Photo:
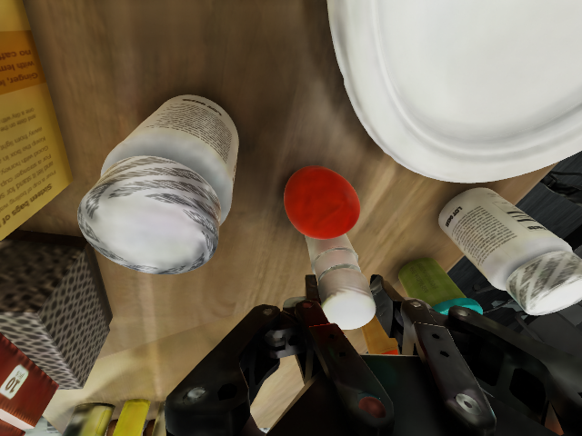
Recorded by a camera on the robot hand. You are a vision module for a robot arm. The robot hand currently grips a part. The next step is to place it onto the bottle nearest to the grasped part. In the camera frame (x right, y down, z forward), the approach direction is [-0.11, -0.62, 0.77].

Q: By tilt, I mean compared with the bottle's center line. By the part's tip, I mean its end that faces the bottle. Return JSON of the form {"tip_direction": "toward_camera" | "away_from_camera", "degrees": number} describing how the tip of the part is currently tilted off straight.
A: {"tip_direction": "away_from_camera", "degrees": 11}
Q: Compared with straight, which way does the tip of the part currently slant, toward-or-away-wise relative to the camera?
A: Away from the camera
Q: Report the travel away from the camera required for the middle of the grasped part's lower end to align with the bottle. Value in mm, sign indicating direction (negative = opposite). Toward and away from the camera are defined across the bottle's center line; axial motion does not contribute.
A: -2
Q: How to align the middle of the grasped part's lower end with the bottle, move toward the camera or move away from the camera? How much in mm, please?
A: Toward, 2 mm
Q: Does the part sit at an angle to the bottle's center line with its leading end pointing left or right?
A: Right
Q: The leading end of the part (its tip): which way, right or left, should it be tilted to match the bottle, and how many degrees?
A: Left, 3°
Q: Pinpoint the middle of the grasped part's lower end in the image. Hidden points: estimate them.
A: [342, 287]
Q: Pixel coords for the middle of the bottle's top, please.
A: [339, 278]
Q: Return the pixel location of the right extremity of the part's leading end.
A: [368, 281]
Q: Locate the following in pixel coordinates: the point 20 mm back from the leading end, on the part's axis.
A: [348, 313]
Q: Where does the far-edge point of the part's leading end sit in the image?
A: [347, 304]
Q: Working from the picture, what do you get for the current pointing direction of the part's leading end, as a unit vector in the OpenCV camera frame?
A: [0.01, -0.49, 0.87]
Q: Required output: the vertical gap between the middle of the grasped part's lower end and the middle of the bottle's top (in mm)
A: 6 mm
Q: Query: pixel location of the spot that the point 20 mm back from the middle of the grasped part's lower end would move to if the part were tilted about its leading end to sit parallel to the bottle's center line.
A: [351, 316]
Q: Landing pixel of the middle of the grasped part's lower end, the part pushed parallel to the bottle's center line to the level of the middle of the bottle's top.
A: [340, 280]
